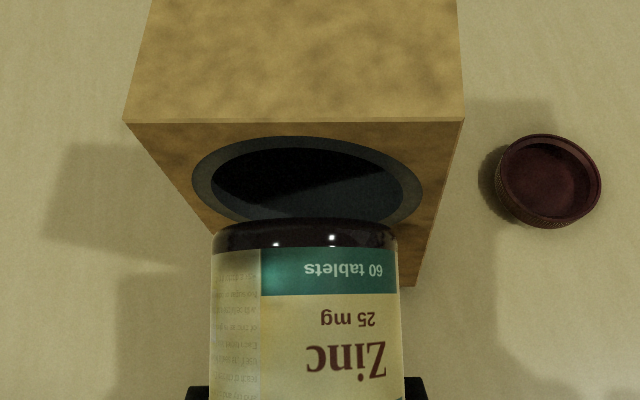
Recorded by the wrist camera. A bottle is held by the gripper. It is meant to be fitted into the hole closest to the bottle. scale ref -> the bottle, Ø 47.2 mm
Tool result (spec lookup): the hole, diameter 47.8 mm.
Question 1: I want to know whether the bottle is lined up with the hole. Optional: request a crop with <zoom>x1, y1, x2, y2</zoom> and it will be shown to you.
<zoom>80, 10, 470, 400</zoom>
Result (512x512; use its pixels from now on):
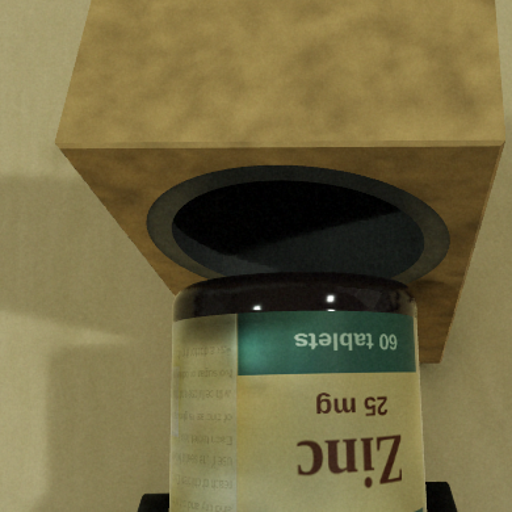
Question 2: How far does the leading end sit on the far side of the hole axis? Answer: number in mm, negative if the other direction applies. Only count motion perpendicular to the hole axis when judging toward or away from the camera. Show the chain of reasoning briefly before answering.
Leading end at (294, 288), hole at (298, 244)
Gap along the axis ≈ 6.0 mm
Pushed straight in, it lands at (296, 260)
Its miss has a component of 15.4 px away from the camera
Scale that way ≈ 2.1 px/mm
Offset = 15.4 / 2.1 = 7.3 mm
=> 7.3
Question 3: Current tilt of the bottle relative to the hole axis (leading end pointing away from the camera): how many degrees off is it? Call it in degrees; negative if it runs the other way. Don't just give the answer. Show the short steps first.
If it were straight, the bottle would be seen about 69° from end-on
It's seen about 82° from end-on
Its rear end leans 82 - 69 = 13° away from the camera, so its leading end points towards the camera
=> -13
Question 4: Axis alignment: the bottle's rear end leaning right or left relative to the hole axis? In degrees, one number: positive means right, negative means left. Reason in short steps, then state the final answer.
Leading end at (294, 288)
30 mm back along its center line: (297, 445)
If it were straight, that would be at (283, 444)
The difference has a component of 14.4 px right
At about 5.44 px/mm, that's 14.4 / 5.44 = 2.6 mm
Its rear end leans asin(2.6 / 30) = 5° that way, so its leading end points left
=> 5
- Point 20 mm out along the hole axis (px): (290, 345)
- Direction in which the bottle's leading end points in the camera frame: [-0.02, -0.98, 0.20]
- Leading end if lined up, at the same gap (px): (296, 273)
